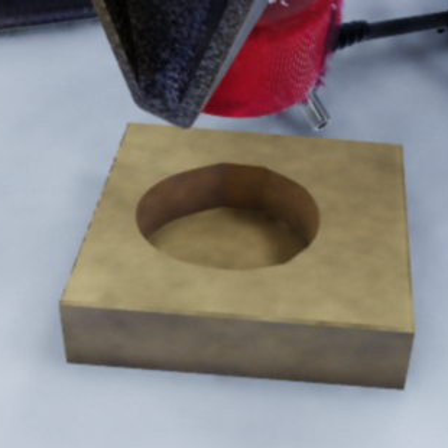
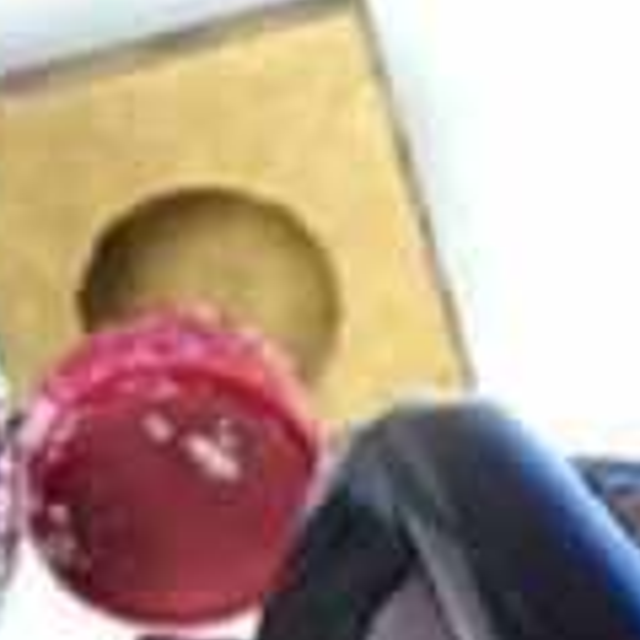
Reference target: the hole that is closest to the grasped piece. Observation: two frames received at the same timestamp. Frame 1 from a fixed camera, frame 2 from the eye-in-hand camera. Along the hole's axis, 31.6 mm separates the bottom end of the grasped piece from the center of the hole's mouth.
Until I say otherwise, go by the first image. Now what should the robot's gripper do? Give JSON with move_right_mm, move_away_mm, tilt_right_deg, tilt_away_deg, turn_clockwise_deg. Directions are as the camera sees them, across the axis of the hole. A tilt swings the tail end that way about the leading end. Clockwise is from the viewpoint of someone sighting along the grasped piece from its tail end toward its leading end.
{"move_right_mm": 0.0, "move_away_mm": -0.6, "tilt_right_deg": -5, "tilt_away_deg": 12, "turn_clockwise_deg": 0}
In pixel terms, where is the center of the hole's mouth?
(231, 213)
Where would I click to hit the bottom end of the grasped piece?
(233, 61)
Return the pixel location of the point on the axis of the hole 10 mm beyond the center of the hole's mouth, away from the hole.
(231, 169)
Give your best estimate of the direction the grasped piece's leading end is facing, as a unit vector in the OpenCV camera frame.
[-0.17, 0.61, 0.77]
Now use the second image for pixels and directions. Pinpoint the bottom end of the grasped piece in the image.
(168, 434)
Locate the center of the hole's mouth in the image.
(210, 308)
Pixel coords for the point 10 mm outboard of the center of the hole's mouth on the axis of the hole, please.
(199, 344)
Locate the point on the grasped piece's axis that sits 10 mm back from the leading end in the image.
(168, 469)
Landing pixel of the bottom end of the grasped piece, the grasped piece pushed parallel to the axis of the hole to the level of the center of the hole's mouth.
(206, 310)
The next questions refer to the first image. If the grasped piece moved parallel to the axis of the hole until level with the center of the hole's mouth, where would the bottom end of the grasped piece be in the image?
(230, 211)
